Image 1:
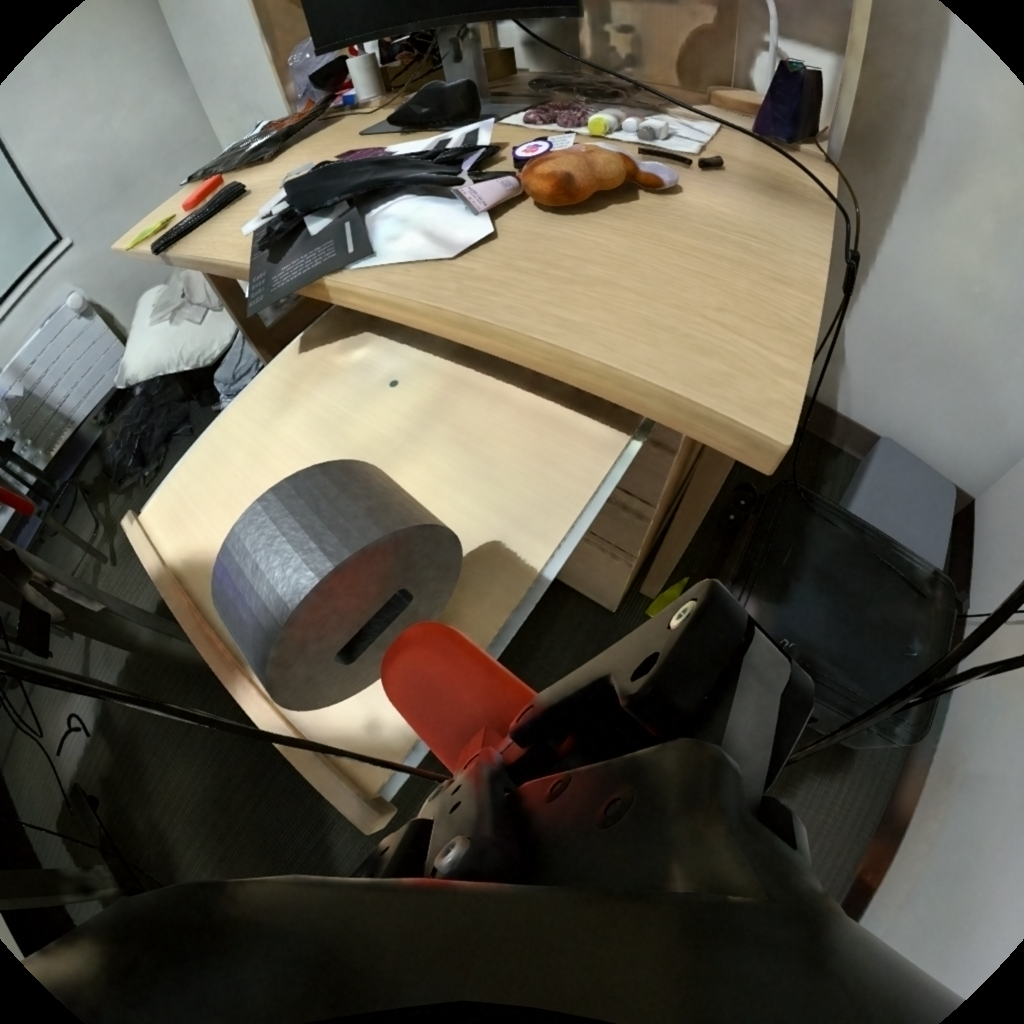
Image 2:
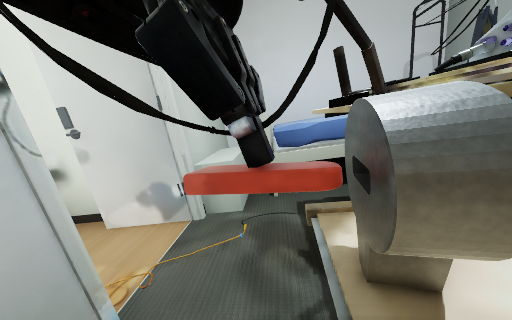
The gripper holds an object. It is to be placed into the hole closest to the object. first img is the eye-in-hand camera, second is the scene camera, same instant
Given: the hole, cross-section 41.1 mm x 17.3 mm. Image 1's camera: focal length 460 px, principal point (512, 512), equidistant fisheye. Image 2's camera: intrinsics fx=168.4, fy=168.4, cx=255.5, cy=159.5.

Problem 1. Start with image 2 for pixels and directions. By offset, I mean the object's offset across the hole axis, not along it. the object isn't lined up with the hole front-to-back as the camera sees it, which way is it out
forward, toward the camera
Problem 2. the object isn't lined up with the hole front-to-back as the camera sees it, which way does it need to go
back, away from the camera
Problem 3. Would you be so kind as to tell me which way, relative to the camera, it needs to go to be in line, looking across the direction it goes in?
Away from the camera
